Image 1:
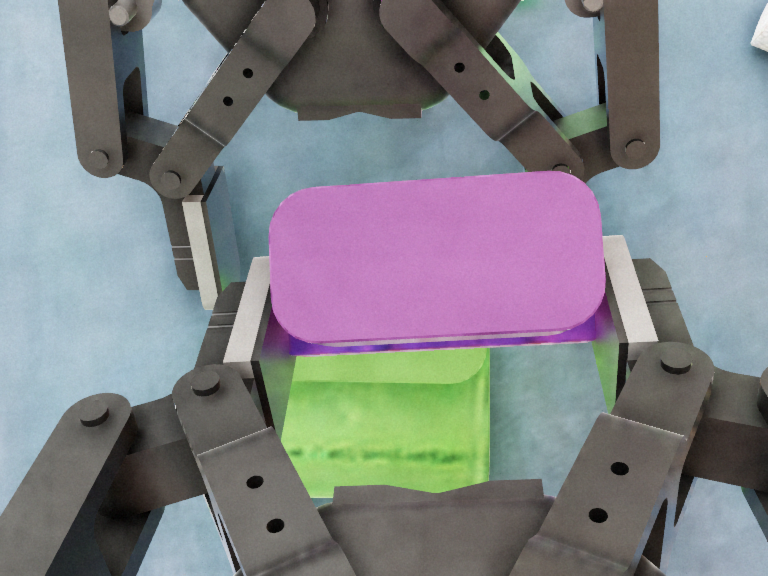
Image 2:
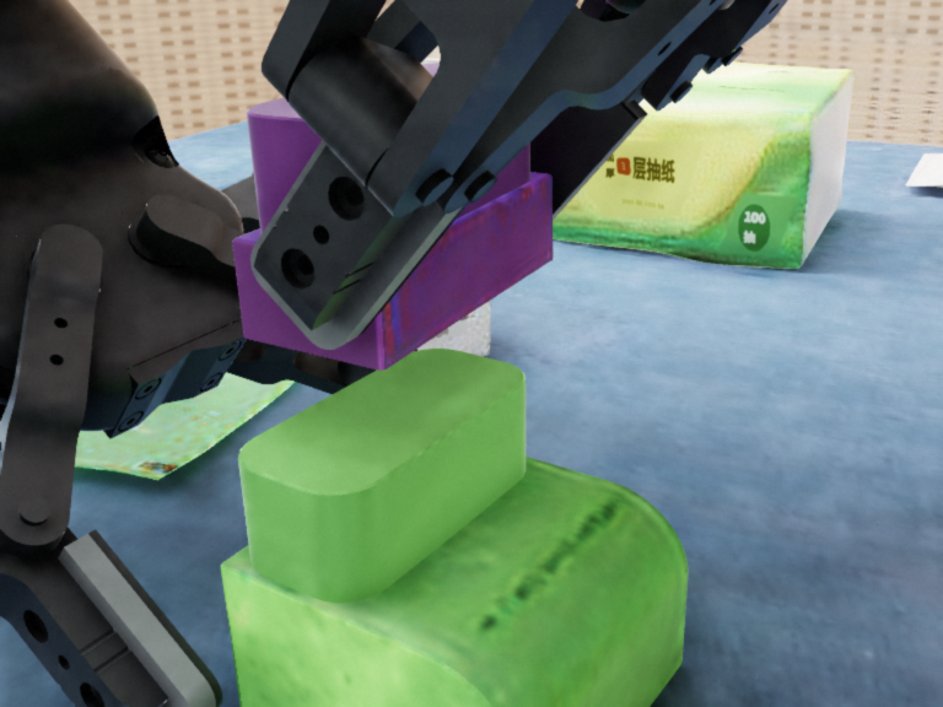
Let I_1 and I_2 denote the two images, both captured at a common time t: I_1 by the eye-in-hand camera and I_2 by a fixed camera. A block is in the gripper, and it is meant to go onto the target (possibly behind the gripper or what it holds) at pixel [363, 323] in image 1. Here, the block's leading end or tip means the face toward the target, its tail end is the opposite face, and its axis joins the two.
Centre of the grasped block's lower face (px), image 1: [439, 280]
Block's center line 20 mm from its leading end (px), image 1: [436, 271]
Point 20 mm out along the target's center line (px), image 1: [354, 318]
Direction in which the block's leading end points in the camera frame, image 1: [0.09, 0.09, 0.99]
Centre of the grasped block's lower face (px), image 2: [410, 298]
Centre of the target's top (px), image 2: [392, 409]
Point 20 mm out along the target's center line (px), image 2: [386, 309]
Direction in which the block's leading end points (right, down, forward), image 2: [0.03, 0.92, 0.40]
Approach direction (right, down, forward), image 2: [0.02, 0.92, 0.39]
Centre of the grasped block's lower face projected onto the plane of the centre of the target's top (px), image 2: [413, 364]
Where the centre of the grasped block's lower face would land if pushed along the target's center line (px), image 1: [440, 285]
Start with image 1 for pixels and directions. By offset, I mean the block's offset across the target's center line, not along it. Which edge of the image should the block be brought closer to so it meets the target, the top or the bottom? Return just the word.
bottom
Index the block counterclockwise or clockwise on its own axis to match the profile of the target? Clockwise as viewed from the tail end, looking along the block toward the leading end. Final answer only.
Clockwise
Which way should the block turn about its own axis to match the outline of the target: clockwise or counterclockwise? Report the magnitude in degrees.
4 degrees clockwise
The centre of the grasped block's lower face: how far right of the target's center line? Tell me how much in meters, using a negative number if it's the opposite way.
0.019
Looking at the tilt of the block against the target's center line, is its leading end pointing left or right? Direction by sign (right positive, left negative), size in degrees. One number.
1
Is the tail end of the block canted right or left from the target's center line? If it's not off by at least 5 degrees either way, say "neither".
neither
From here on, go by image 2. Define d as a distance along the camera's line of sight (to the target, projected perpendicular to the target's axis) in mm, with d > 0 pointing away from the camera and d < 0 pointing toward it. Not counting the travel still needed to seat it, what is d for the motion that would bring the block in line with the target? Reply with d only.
-20
